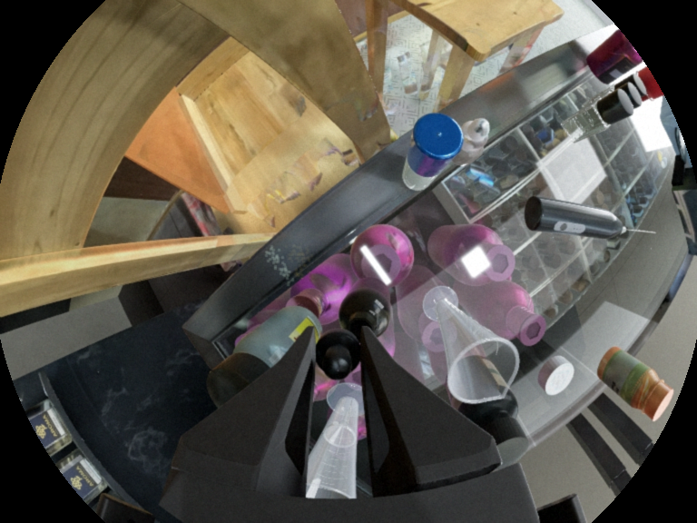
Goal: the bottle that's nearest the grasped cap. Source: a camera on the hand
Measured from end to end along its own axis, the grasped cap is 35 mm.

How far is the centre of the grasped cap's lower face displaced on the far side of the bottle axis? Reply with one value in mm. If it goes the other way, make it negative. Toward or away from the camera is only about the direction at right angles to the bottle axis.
5
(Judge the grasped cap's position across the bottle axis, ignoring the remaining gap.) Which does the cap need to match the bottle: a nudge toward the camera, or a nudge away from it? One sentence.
It needs a nudge toward the camera.
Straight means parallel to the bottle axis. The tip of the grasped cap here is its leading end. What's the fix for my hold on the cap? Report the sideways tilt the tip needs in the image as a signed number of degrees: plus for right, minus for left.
5.5°
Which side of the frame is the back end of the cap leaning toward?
Right
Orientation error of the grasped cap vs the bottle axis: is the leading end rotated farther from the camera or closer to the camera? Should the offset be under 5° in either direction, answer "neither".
Farther
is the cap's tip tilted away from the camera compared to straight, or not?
yes
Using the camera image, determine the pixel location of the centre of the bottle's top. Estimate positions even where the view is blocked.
(360,330)
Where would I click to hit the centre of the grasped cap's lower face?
(338,348)
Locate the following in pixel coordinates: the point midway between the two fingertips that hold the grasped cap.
(337,336)
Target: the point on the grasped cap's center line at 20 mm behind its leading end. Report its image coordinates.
(337,359)
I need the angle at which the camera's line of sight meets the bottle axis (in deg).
24.3
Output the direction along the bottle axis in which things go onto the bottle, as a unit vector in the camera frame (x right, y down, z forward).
[0.16, -0.13, 0.98]
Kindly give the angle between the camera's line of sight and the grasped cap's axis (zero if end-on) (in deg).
13.6
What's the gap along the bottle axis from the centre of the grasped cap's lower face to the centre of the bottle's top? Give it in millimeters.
20 mm
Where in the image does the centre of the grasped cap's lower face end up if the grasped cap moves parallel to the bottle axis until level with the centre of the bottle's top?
(344,333)
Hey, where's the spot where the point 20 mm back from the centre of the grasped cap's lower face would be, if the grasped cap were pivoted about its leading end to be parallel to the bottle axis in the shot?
(329,369)
